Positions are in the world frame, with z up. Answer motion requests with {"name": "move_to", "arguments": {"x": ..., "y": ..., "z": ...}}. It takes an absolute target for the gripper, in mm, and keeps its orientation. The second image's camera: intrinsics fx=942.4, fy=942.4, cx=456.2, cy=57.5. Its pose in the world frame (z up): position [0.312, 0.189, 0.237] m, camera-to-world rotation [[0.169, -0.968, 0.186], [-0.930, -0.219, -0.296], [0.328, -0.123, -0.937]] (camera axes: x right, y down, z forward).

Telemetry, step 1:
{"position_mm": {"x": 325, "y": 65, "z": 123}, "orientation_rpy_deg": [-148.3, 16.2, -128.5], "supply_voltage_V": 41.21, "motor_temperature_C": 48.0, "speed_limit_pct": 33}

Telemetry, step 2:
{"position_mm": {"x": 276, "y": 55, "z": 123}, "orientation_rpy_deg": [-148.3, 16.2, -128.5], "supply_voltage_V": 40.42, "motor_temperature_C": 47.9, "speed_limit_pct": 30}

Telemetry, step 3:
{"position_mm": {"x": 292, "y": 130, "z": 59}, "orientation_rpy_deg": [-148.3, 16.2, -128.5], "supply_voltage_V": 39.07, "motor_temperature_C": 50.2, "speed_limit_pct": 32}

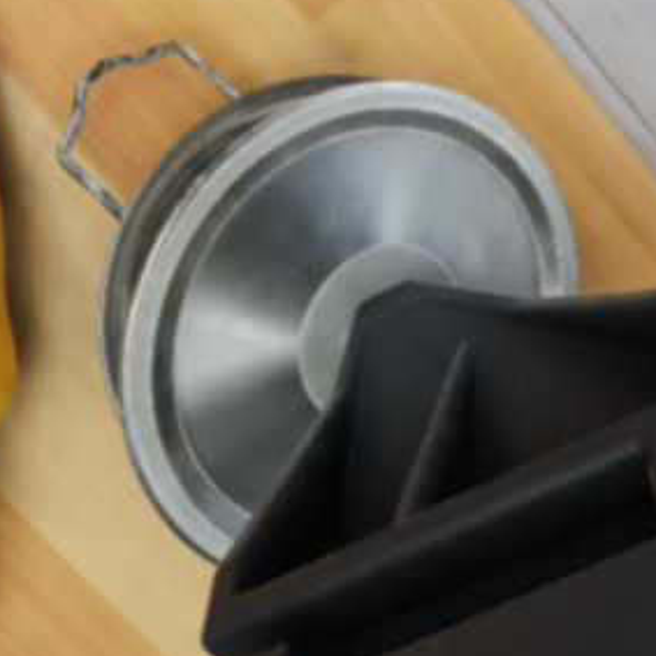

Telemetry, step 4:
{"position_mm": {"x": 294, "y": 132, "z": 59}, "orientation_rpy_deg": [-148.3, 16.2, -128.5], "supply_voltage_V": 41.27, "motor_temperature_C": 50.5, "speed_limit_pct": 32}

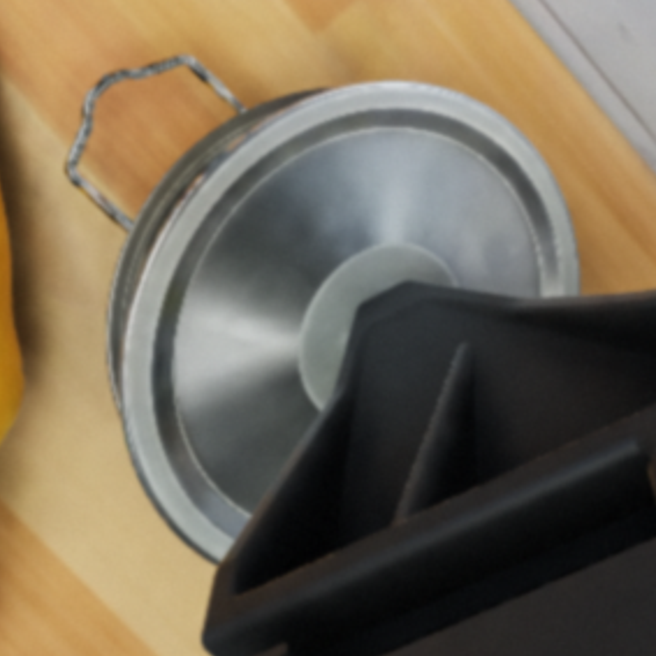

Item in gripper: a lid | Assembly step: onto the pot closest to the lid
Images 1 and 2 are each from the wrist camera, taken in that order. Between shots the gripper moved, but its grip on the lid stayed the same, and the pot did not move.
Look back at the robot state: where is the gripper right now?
{"x": 294, "y": 132, "z": 59}
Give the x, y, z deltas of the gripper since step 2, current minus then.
{"x": 18, "y": 77, "z": -64}
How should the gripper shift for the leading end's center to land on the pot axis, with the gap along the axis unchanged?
{"name": "move_to", "arguments": {"x": 294, "y": 134, "z": 59}}
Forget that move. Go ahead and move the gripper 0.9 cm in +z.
{"name": "move_to", "arguments": {"x": 294, "y": 132, "z": 68}}
